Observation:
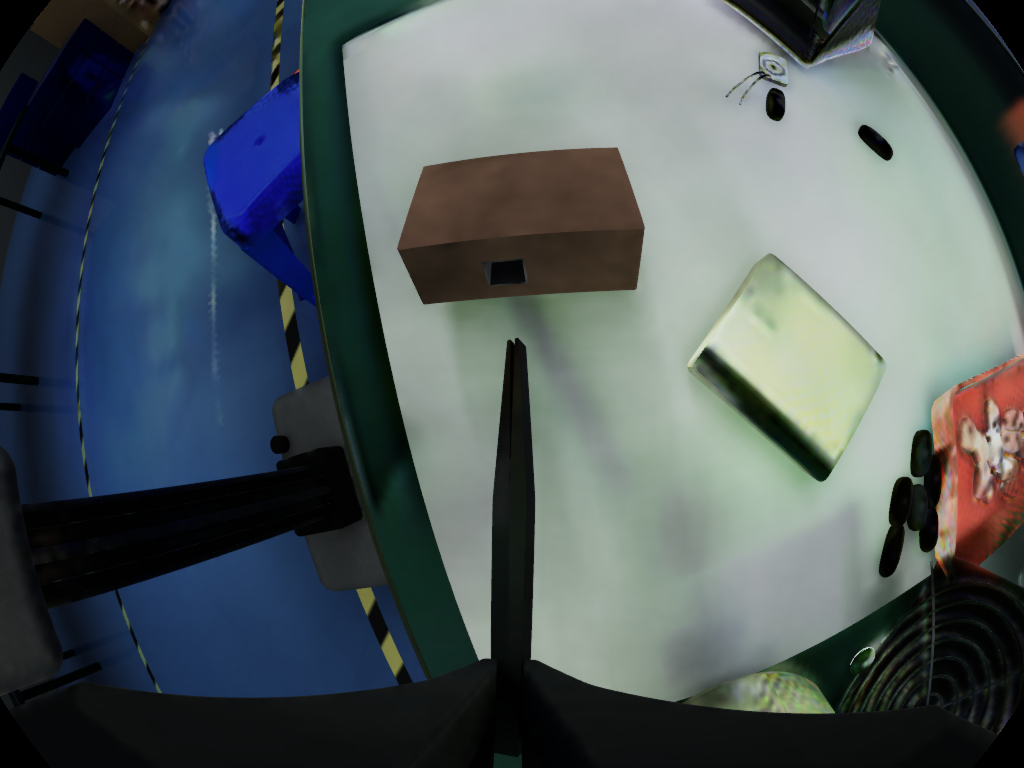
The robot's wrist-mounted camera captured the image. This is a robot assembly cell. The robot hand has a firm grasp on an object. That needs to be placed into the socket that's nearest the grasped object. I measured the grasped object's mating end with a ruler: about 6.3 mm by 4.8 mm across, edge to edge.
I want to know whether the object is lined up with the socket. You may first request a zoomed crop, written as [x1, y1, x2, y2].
[360, 210, 640, 490]
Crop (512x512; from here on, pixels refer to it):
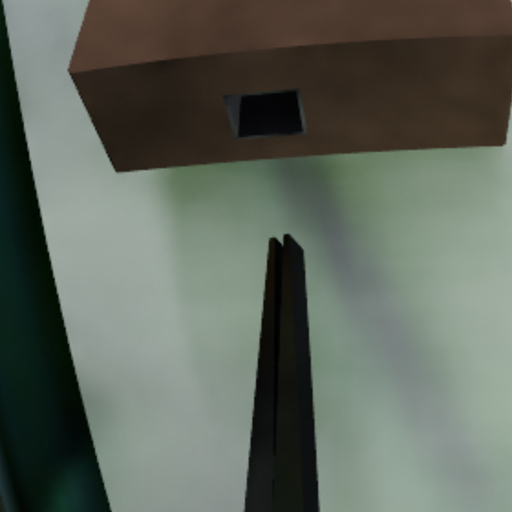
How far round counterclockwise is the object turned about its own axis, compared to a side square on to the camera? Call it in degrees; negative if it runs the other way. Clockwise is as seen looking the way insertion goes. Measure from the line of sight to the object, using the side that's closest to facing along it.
25
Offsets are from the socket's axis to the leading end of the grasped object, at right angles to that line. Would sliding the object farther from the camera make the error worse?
No
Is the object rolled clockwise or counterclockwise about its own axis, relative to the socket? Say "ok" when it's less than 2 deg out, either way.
Counterclockwise
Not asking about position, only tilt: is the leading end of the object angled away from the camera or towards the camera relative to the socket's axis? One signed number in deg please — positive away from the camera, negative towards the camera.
-5
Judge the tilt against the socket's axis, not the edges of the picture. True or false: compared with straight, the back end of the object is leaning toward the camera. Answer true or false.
false
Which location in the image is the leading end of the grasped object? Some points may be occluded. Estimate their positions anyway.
(286, 244)
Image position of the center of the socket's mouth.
(266, 114)
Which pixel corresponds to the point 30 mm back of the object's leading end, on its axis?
(282, 471)
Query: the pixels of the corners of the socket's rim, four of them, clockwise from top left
(227, 97), (296, 91), (303, 132), (237, 137)
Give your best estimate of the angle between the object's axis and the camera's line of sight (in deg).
60 deg
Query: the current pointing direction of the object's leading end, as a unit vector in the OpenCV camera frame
[0.02, -0.91, 0.41]
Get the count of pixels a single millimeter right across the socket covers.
6.4
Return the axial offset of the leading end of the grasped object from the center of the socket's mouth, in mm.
27.2 mm
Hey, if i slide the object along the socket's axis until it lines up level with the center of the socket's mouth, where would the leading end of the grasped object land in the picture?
(289, 98)
